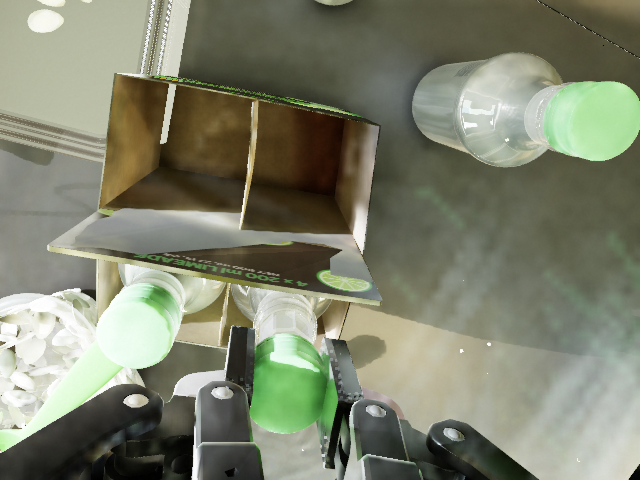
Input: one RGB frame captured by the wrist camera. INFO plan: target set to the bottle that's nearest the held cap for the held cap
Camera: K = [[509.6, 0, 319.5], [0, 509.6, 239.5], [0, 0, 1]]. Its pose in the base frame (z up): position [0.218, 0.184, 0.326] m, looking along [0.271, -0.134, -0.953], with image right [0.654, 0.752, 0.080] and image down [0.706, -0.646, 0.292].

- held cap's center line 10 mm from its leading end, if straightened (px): [284, 386]
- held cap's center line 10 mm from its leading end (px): [285, 384]
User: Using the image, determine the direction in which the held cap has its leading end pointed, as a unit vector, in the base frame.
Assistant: [0.04, -0.08, -1.00]
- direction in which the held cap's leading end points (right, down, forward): [-0.11, -0.21, 0.97]
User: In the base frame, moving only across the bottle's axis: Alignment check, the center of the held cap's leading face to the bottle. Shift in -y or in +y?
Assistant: -y
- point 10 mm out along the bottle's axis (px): [286, 367]
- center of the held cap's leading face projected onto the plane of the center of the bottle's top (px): [283, 346]
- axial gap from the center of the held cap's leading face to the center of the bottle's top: 14.8 mm
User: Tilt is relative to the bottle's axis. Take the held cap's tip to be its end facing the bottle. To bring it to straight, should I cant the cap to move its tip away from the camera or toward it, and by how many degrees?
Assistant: Tip toward the camera, 5°
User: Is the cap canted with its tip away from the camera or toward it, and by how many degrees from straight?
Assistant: Tip away from the camera, 5°
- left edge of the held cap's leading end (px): [245, 371]
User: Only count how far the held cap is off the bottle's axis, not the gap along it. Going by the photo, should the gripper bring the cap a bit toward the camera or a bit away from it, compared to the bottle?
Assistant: A bit away from the camera, 2.1 mm.
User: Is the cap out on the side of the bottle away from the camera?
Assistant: No
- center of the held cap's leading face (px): [284, 369]
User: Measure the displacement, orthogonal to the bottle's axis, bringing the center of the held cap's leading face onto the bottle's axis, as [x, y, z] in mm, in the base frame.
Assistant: [2.1, -0.8, 0.0]
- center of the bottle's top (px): [286, 352]
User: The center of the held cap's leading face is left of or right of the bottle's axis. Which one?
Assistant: left
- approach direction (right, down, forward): [-0.08, -0.29, 0.95]
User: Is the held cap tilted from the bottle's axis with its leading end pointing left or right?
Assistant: left
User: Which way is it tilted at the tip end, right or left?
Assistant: left
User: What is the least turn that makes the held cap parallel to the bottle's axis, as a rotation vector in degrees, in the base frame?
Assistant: [5, 2, 0]
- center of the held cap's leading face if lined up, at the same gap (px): [286, 374]
